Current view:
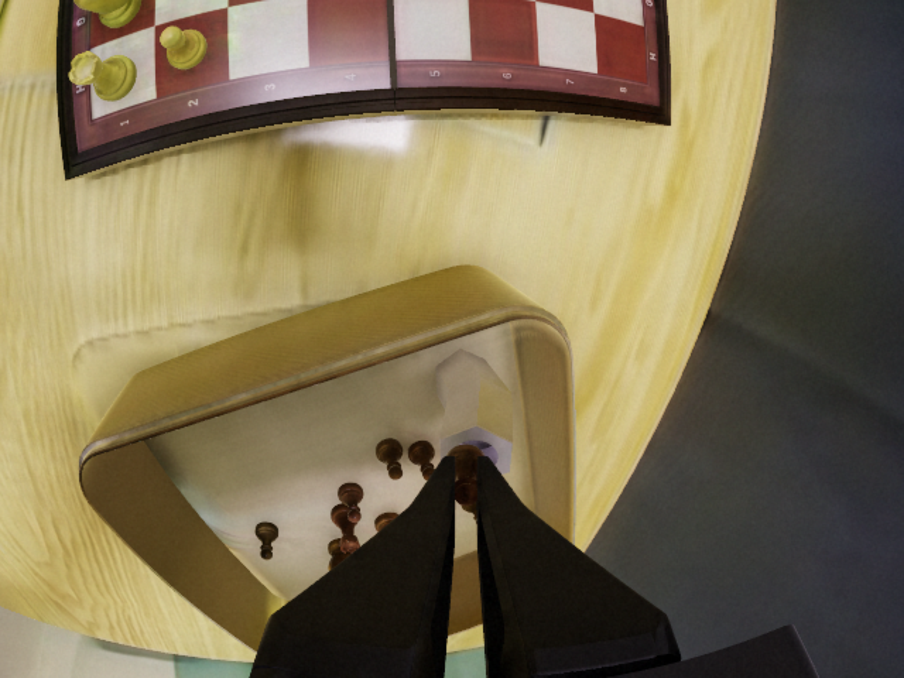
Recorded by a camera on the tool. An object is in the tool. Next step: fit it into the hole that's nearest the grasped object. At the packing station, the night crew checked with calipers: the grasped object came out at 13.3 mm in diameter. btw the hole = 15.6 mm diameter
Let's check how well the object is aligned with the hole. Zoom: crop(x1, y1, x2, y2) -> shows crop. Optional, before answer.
crop(380, 330, 580, 530)
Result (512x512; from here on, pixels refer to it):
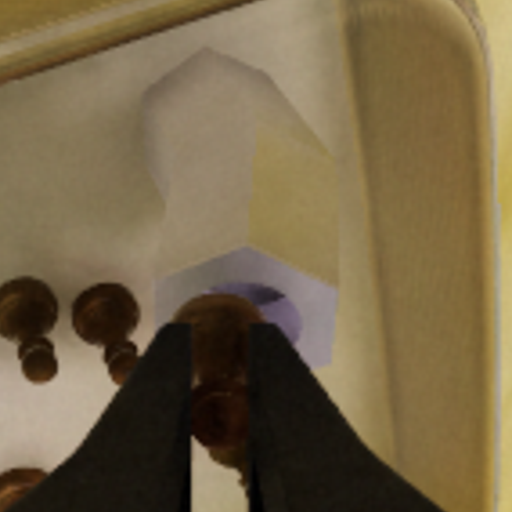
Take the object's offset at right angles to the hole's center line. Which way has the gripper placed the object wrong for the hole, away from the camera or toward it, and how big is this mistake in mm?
Toward the camera, 8 mm.
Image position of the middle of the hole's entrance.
(244,324)
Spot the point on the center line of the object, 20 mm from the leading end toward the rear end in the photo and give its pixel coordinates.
(218,436)
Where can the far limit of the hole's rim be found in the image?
(239,364)
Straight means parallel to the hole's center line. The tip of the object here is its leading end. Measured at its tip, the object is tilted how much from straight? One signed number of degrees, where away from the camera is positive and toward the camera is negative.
+12°
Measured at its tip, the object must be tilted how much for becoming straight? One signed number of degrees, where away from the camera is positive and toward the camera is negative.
-12°
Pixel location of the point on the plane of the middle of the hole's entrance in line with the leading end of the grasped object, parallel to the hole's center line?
(225,279)
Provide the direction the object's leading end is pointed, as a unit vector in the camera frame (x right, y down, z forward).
[0.03, -0.27, 0.96]
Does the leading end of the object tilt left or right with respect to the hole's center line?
left
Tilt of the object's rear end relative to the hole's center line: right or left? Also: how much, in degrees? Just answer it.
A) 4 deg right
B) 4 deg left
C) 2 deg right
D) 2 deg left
A
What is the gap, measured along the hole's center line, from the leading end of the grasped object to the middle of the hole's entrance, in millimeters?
11 mm
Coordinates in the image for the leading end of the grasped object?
(218,336)
